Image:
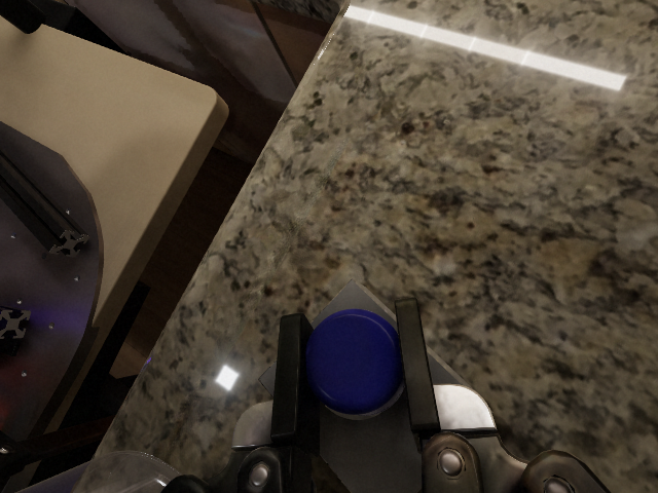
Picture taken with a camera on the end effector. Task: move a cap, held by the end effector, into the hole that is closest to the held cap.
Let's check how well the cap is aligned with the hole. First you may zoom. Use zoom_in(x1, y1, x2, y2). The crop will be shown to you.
zoom_in(230, 210, 450, 430)
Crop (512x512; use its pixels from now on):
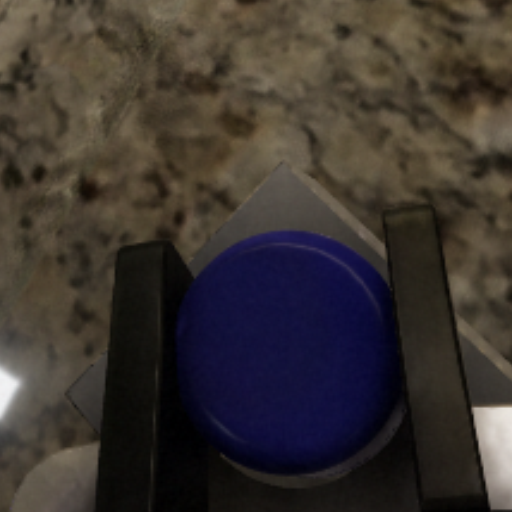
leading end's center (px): (308, 366)
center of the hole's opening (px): (288, 374)
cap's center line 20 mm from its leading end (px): (284, 343)
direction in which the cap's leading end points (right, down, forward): [0.24, 0.44, 0.87]

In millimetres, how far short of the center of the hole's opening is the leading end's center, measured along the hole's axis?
Can't tell exactly when looking along the axis: roughly 0 to 11 mm. A look from the side would help.
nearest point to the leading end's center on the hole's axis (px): (279, 381)
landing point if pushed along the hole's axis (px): (315, 360)

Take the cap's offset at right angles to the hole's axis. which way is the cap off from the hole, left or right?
right

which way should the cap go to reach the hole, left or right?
left

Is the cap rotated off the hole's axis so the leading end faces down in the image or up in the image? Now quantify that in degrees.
down, 14°
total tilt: 14°
